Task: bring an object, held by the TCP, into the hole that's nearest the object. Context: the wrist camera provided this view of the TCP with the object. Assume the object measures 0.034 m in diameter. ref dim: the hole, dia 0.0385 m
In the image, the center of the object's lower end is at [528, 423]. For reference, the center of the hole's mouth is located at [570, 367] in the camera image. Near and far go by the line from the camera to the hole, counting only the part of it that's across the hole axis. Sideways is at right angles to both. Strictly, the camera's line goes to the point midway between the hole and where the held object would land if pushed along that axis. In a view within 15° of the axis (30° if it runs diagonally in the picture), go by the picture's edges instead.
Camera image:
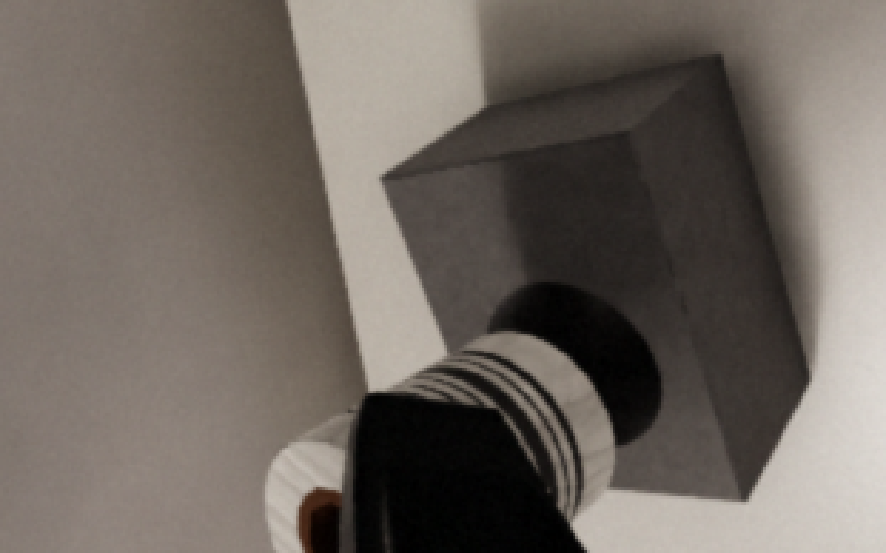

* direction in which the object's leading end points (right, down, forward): [0.67, -0.26, 0.70]
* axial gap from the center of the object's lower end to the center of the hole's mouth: 27.7 mm
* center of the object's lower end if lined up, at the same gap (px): [500, 447]
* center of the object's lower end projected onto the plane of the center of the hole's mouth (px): [597, 343]

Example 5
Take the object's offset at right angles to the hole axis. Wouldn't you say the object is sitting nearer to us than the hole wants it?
Yes

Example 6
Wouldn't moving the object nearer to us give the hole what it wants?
No

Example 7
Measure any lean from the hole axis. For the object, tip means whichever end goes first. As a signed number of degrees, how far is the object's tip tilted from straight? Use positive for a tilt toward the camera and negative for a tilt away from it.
-5.2°

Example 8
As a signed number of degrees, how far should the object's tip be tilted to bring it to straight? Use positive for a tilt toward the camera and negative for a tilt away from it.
+5.2°
